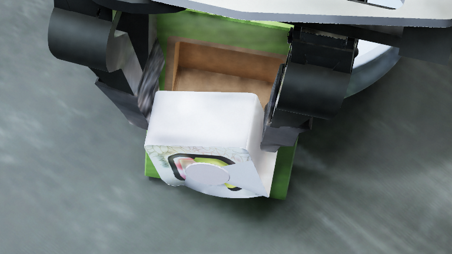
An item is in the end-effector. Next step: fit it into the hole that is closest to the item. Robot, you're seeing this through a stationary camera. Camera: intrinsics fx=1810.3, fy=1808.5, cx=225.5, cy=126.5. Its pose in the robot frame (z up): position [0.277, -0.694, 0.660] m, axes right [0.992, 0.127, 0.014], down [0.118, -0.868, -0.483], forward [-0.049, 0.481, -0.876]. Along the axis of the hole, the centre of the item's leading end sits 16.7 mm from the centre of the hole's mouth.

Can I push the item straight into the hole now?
Not yet. Roll the item 17° clockwise, as seen from its back end. Then slide it straight in.
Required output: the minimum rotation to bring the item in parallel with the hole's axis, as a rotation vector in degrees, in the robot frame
[0, 0, 0]
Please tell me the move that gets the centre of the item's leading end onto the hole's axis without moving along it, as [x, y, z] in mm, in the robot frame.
[0.2, 0.0, 0.2]
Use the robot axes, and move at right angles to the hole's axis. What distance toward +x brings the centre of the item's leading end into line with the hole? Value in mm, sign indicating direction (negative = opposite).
0.2
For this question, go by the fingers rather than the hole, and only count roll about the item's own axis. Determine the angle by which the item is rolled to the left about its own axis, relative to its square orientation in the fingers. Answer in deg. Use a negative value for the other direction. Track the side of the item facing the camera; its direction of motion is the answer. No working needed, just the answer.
14
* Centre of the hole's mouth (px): [226, 78]
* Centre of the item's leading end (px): [218, 118]
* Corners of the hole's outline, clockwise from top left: [175, 40], [284, 59], [274, 114], [171, 97]
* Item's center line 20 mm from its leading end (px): [208, 168]
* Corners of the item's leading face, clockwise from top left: [154, 89], [256, 91], [279, 147], [182, 144]
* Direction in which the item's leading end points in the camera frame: [0.16, -0.87, 0.47]
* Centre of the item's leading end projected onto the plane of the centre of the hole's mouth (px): [225, 78]
